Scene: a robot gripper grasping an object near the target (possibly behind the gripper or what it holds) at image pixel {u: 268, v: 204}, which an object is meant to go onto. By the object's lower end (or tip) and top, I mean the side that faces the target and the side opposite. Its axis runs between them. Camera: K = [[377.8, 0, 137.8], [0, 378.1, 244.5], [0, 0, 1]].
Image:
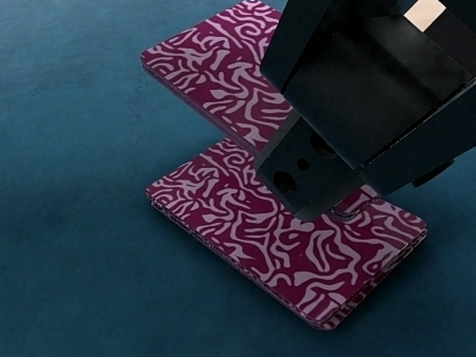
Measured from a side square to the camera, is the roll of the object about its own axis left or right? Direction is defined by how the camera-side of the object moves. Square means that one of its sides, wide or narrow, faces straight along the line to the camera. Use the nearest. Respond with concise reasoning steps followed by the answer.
Across its lower end, its midline runs from (197, 36) to (407, 175)
Square to the camera, that would run from (164, 64) to (431, 131)
So it's rolled about 28° left
So: left
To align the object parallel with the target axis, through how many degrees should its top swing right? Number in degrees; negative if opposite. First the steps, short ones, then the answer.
Lower end at (287, 95)
10 mm back along its center line: (297, 68)
If it were straight, that would be at (291, 65)
The difference has a component of 6.4 px right
At about 3.47 px/mm, that's 6.4 / 3.47 = 1.8 mm
Its top leans asin(1.8 / 10) = 10° that way, so its lower end points left
So: -10
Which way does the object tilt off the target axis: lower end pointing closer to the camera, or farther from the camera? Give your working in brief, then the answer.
Lower end at (287, 95)
10 mm back along its center line: (297, 68)
If it were straight, that would be at (291, 65)
The difference has a component of 2.2 px closer to the camera
At about 1.55 px/mm, that's 2.2 / 1.55 = 1.4 mm
Its top leans asin(1.4 / 10) = 8° that way, so its lower end points farther from the camera
So: farther
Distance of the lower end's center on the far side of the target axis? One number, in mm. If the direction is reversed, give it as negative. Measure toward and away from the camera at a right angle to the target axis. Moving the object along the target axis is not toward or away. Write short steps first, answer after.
Lower end at (287, 95), target at (268, 204)
Gap along the axis ≈ 36.8 mm
Pushed straight on, it lands at (275, 181)
Its miss has a component of 23.2 px farther from the camera
Scale that way ≈ 1.72 px/mm
Offset = 23.2 / 1.72 = 13.5 mm
So: 13.5
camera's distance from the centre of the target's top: 15.4 cm
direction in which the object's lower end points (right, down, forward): [0.03, 0.50, 0.86]
